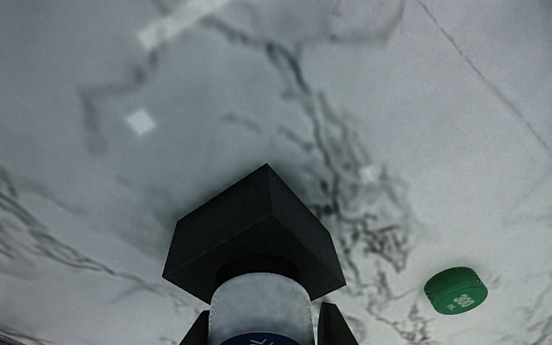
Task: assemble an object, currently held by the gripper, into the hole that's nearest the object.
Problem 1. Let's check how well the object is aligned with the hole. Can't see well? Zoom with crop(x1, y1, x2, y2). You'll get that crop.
crop(170, 155, 360, 345)
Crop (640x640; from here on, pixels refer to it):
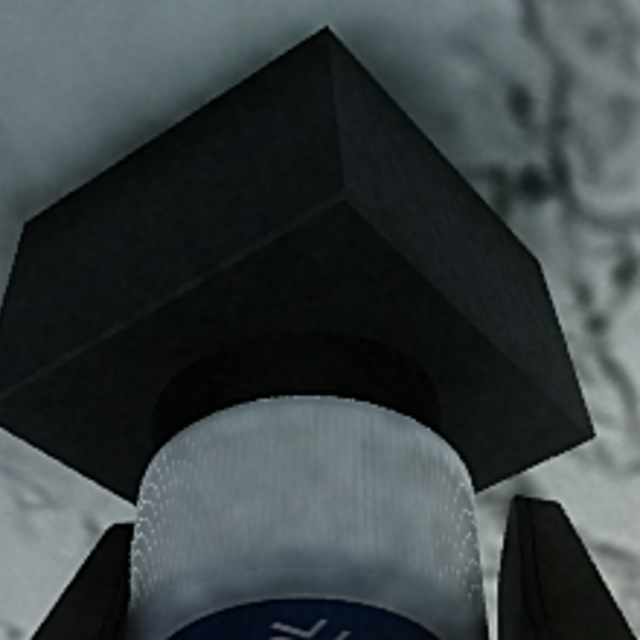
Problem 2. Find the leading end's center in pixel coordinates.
(307, 505)
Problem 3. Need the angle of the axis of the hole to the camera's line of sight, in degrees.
55.7
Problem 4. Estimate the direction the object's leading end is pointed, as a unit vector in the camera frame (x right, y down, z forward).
[-0.02, -0.52, 0.86]
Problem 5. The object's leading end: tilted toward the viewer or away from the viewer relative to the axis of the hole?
away
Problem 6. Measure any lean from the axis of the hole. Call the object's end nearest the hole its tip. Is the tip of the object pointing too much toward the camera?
No
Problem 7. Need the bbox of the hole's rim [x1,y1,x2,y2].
[149, 331, 442, 508]
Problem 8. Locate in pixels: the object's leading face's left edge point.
(140, 509)
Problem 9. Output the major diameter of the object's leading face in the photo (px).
333
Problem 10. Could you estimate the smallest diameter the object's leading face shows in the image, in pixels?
204
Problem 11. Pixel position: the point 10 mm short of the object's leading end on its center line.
(304, 616)
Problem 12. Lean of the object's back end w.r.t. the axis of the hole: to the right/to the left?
left
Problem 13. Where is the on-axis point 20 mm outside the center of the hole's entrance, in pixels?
(305, 619)
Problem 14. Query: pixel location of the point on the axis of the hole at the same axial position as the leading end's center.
(303, 555)
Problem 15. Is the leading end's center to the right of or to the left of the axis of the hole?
right
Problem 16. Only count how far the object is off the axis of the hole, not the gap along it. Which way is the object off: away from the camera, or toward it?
toward
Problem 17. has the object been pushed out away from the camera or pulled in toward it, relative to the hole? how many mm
pulled in toward the camera, 8.6 mm
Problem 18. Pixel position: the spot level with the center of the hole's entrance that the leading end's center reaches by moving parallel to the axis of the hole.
(301, 377)
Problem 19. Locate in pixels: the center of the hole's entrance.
(297, 427)
